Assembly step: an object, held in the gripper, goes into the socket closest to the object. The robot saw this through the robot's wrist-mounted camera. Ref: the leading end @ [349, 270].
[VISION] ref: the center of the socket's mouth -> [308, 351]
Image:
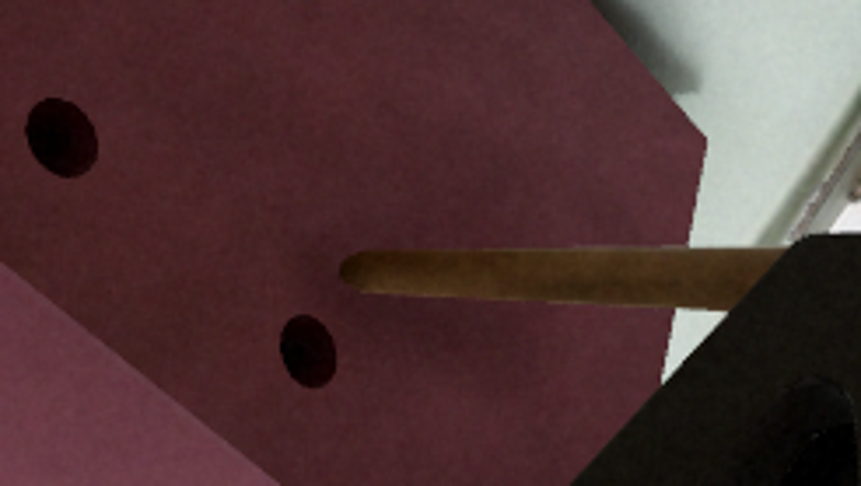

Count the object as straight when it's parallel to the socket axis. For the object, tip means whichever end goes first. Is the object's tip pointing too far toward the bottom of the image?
No

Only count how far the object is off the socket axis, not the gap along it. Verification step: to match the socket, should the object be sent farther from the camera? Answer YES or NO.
NO

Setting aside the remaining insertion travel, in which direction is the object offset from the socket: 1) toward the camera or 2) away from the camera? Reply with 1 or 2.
2

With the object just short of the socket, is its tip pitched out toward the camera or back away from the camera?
Back away from the camera

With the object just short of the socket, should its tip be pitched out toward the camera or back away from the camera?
Out toward the camera
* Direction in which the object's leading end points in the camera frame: [-0.83, 0.05, 0.56]
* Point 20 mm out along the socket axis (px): [475, 291]
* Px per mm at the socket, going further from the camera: 7.8
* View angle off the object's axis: 46°
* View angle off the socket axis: 46°
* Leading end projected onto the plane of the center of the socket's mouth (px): [336, 275]
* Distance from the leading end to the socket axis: 9 mm
